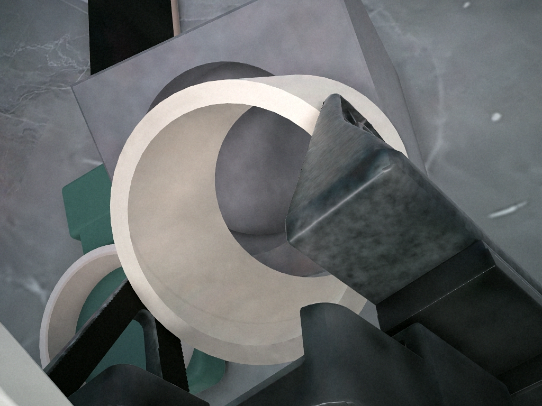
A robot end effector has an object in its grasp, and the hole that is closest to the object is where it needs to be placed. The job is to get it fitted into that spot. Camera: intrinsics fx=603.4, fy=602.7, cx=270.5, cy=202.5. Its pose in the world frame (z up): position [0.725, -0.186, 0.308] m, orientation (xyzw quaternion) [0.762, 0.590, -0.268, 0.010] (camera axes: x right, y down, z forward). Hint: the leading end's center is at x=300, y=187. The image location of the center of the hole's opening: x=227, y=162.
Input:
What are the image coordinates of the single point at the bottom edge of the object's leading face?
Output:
x=298, y=291

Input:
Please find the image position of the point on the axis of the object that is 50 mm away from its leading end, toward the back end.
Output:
x=246, y=221

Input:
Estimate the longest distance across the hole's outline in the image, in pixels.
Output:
198 px

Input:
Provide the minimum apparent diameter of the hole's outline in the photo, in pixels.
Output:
183 px

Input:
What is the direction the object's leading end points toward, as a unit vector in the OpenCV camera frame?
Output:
[0.35, -0.22, 0.91]

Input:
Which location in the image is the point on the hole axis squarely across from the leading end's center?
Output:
x=202, y=175

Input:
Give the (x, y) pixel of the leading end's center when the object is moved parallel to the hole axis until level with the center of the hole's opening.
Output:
x=315, y=172

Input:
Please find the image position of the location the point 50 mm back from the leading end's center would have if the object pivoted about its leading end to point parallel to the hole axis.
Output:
x=261, y=224

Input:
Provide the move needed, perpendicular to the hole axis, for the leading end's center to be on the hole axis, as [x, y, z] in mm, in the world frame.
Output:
[-13.7, -34.1, 8.8]

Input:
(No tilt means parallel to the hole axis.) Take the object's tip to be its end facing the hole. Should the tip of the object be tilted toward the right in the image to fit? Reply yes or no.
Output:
no

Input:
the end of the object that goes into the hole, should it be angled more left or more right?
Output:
left

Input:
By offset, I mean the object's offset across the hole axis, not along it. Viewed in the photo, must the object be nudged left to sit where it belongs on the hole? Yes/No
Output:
Yes

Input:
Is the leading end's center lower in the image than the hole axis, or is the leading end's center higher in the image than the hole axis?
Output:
Lower

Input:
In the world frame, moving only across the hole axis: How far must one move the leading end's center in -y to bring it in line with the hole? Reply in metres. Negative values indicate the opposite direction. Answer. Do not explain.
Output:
0.034
